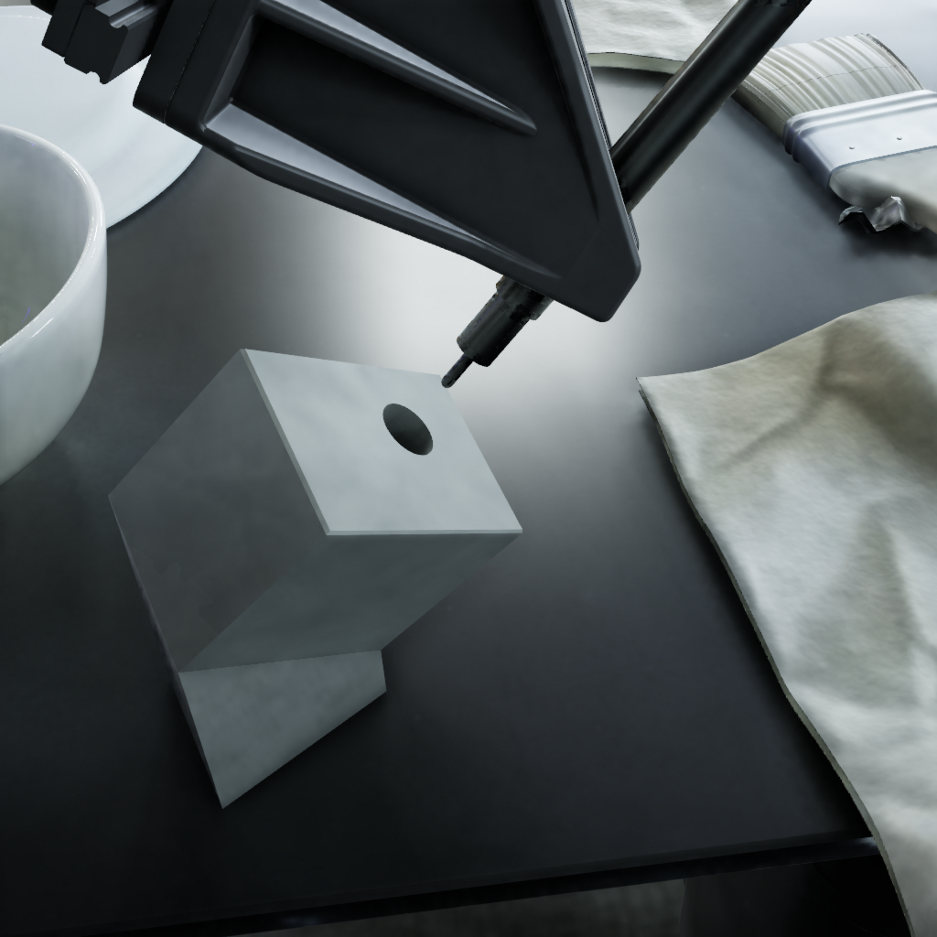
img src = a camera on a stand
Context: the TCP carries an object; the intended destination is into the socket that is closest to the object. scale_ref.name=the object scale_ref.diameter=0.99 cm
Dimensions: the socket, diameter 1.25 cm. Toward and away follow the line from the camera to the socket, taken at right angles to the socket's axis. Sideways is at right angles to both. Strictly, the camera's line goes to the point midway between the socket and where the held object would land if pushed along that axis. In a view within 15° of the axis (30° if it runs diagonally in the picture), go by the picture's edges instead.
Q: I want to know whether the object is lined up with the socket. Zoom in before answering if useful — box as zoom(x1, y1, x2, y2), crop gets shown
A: zoom(360, 250, 620, 510)
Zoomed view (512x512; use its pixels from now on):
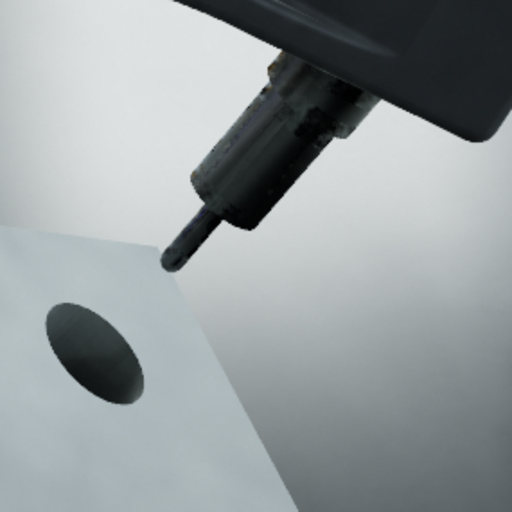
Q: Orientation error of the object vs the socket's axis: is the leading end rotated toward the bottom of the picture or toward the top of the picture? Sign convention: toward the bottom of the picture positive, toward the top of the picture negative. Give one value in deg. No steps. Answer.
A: +5
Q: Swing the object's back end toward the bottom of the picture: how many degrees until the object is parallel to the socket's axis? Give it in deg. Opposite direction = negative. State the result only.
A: +5
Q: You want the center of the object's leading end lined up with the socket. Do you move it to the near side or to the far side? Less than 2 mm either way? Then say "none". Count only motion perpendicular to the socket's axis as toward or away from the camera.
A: none
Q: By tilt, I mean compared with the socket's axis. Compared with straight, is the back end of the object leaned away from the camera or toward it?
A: Away from the camera
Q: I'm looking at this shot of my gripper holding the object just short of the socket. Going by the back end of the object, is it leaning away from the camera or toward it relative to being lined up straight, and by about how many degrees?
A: Away from the camera, 5°
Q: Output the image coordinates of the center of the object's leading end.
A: x=164, y=269
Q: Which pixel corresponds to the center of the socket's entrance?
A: x=95, y=353
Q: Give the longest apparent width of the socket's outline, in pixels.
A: 126 px
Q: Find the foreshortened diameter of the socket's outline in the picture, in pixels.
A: 65 px
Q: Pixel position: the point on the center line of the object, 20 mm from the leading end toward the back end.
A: x=294, y=117
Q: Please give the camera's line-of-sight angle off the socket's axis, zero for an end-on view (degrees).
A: 59°
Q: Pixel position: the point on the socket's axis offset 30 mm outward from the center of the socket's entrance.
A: x=296, y=161
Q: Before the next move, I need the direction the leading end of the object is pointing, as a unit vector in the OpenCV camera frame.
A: [-0.61, 0.67, 0.42]
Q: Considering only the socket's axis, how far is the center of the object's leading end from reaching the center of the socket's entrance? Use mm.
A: 12.6 mm
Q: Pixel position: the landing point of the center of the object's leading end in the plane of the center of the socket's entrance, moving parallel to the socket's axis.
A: x=82, y=347
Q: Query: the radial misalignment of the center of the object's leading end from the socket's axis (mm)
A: 1.6 mm
